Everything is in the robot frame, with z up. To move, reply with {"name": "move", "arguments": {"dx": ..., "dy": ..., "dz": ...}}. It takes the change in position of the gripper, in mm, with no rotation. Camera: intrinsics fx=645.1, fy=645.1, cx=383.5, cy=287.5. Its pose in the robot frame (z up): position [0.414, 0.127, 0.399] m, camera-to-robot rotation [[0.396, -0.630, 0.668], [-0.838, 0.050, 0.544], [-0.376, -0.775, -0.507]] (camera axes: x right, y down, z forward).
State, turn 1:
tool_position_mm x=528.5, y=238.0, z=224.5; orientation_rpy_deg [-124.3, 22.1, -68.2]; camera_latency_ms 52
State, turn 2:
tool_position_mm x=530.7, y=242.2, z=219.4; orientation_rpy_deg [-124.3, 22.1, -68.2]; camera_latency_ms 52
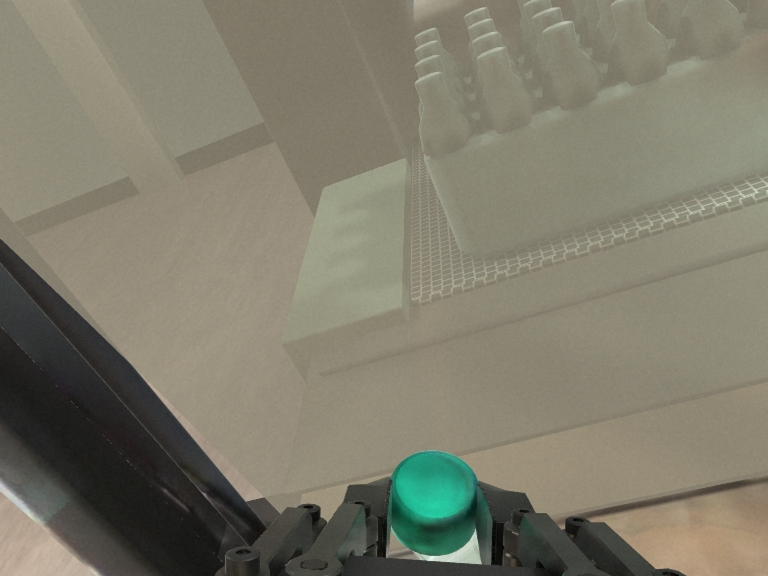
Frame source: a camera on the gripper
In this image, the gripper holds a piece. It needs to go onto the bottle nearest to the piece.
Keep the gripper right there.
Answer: {"name": "move", "arguments": {"dx": 0.0, "dy": 0.0, "dz": 0.0}}
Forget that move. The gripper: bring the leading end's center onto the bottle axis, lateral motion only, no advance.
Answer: {"name": "move", "arguments": {"dx": -2.1, "dy": -2.9, "dz": 0.0}}
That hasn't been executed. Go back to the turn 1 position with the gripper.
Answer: {"name": "move", "arguments": {"dx": -2.2, "dy": -4.2, "dz": 5.1}}
